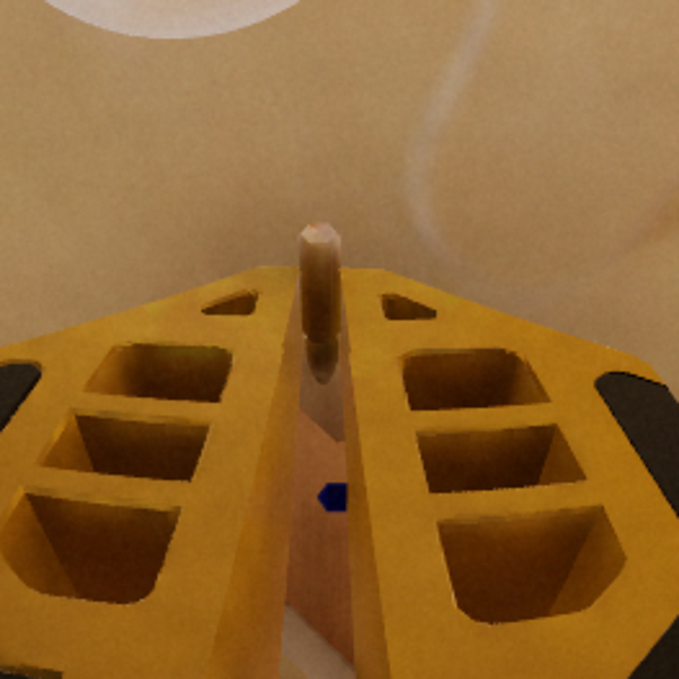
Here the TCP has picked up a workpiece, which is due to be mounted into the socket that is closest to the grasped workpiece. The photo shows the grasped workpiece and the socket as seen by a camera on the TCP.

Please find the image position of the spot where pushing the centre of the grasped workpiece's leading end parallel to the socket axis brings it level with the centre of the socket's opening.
[322, 480]

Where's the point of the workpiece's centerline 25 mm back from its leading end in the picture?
[318, 234]

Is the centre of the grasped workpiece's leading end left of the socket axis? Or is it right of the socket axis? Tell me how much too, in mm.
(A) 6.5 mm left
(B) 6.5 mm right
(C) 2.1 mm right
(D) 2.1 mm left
D

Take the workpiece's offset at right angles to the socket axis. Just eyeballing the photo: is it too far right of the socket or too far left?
It's too far left.

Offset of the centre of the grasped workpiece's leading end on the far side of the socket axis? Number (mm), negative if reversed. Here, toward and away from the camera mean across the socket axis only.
+3.0

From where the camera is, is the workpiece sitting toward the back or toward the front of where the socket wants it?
back

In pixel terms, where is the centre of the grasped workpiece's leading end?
[323, 379]

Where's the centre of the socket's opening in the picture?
[337, 497]

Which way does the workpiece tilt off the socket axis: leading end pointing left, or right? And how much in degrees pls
Right, 1°

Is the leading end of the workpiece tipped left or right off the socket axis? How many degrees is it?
Right, 1°
